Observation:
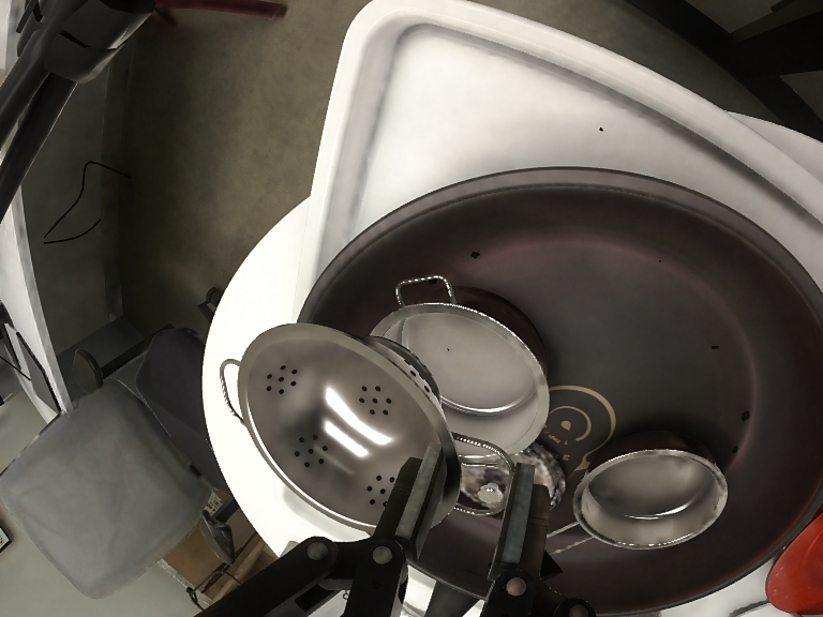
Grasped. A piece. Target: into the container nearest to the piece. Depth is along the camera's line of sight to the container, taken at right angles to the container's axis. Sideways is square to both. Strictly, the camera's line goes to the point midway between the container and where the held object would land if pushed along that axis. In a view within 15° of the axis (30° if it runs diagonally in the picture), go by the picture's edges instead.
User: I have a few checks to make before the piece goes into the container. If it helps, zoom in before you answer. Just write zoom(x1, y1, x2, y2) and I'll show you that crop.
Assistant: zoom(220, 110, 690, 580)
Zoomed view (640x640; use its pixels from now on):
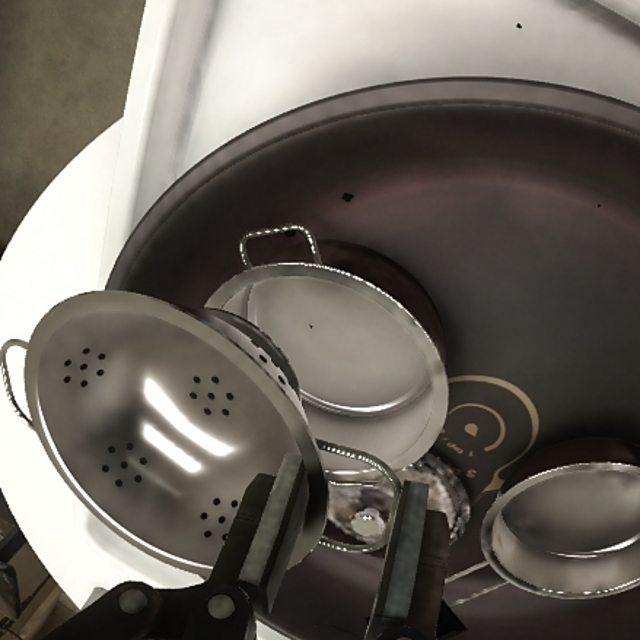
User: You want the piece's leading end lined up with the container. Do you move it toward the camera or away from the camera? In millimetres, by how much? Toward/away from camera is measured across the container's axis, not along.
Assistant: away, 4 mm
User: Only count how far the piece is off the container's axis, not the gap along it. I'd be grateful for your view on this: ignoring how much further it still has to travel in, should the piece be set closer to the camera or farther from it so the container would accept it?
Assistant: farther
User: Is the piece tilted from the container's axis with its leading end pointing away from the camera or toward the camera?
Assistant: away
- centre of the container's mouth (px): [313, 385]
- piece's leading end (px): [221, 385]
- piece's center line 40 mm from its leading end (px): [156, 456]
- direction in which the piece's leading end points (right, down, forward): [0.40, -0.35, 0.85]
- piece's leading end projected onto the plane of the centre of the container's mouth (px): [256, 339]
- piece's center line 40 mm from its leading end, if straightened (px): [157, 466]
